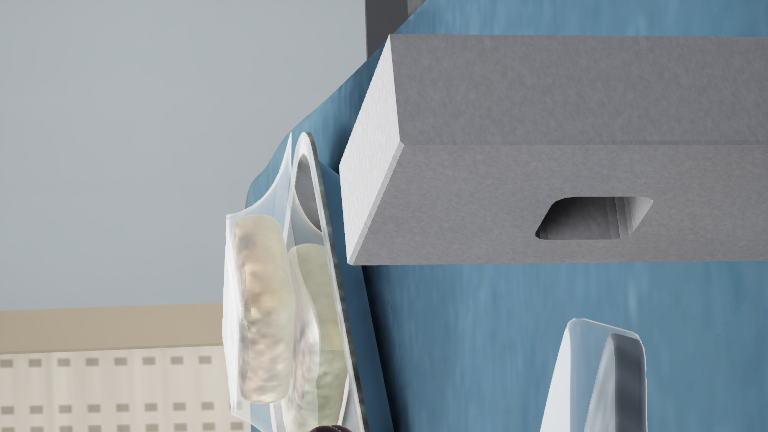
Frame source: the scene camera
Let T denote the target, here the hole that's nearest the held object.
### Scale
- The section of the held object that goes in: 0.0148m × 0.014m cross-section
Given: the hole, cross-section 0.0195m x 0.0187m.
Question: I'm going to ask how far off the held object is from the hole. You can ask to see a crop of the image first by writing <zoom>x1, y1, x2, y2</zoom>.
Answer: <zoom>388, 52, 768, 432</zoom>
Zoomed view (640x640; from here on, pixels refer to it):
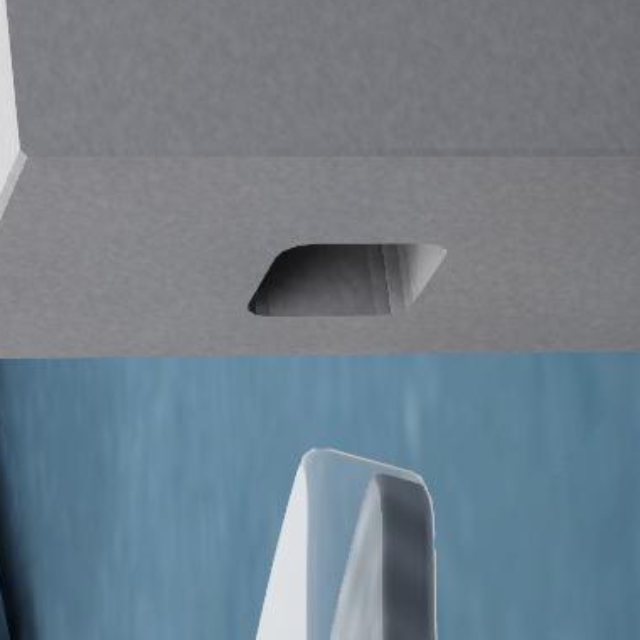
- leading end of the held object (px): [365, 457]
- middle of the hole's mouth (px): [345, 280]
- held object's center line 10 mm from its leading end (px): [354, 543]
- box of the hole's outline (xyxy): [240, 243, 454, 317]
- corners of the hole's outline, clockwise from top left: [283, 244], [454, 243], [405, 315], [240, 317]
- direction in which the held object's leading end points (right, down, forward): [0.16, -0.87, 0.46]
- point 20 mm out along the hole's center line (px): [368, 454]
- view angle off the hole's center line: 67°
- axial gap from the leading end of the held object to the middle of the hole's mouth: 20 mm
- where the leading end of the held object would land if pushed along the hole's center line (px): [342, 280]

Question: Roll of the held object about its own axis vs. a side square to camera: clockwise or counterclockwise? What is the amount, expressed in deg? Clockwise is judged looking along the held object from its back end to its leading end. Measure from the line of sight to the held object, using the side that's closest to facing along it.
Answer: 18° clockwise

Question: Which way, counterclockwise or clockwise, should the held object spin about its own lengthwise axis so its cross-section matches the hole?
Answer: counterclockwise

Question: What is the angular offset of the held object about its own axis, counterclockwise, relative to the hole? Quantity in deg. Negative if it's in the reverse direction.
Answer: -6

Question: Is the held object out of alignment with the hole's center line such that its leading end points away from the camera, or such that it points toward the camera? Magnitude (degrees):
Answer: 6° away

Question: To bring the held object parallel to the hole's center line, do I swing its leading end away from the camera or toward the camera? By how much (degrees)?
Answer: 6° toward

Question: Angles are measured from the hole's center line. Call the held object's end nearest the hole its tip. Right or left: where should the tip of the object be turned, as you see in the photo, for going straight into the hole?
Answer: left
